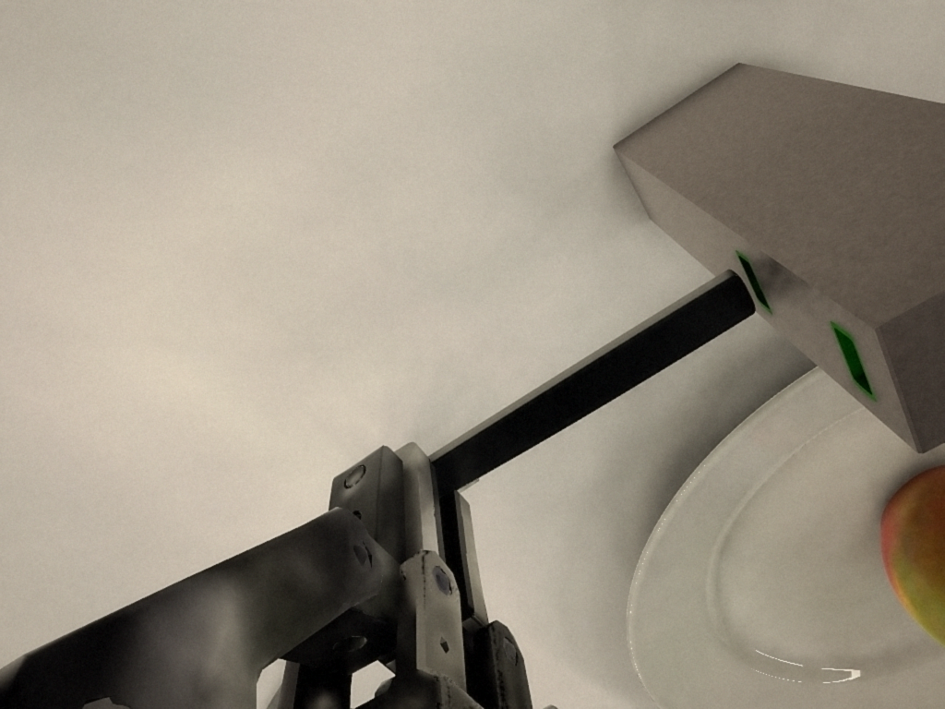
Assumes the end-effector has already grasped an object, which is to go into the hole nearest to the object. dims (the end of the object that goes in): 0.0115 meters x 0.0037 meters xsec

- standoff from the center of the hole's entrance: 2 mm
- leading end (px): (745, 289)

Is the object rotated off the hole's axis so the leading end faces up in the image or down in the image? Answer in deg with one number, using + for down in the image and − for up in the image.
-0.3

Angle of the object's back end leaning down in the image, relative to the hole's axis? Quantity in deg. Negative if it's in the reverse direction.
0.3
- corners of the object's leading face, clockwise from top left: (731, 265), (738, 271), (759, 312), (751, 305)
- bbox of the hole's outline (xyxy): [737, 254, 770, 310]

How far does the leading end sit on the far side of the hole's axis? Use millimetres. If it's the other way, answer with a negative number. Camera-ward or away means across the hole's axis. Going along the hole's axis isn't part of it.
-2

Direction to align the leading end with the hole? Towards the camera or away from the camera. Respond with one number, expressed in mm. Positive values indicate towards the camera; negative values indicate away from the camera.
-2

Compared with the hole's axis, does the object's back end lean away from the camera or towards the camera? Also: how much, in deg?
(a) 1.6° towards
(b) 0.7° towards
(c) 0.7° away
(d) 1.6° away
d

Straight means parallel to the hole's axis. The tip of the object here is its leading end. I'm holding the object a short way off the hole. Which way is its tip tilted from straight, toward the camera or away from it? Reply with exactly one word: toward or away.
toward

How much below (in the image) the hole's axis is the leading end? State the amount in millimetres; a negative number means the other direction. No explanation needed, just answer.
0

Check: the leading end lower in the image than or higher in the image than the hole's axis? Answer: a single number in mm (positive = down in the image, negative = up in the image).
0
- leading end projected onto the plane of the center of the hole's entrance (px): (756, 282)
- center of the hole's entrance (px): (753, 282)
